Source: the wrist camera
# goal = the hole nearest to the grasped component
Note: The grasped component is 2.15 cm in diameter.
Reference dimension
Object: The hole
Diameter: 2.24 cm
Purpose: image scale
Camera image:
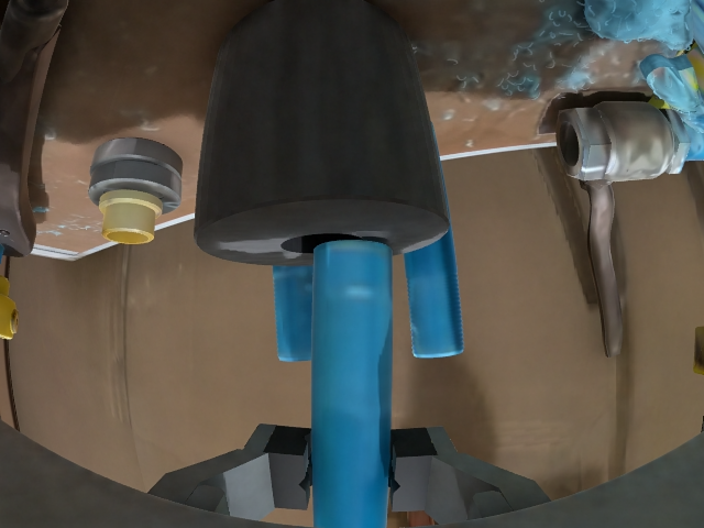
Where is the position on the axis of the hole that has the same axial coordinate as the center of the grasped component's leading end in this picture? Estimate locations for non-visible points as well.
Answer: (322, 249)

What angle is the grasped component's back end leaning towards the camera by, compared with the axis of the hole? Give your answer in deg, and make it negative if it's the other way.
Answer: 1

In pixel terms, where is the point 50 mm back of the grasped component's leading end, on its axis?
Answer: (351, 430)

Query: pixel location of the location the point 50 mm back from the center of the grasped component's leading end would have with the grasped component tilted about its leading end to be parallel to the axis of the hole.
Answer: (366, 428)

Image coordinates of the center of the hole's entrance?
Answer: (322, 244)

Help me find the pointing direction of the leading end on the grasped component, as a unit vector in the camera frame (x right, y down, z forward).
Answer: [0.01, -0.98, 0.19]

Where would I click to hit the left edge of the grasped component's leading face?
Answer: (313, 249)

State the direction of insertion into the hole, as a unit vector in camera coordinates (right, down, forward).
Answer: [-0.07, -0.98, 0.16]

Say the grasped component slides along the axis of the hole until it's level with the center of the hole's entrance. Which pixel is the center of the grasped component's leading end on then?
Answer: (352, 244)

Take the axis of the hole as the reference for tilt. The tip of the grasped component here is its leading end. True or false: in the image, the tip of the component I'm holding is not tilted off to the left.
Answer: True

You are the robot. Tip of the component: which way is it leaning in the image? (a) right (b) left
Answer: a

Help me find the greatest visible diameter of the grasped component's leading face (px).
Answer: 78 px

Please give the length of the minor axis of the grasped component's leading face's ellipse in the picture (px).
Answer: 18 px

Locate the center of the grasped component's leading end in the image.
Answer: (353, 249)

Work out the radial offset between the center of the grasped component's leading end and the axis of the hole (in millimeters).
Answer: 9 mm
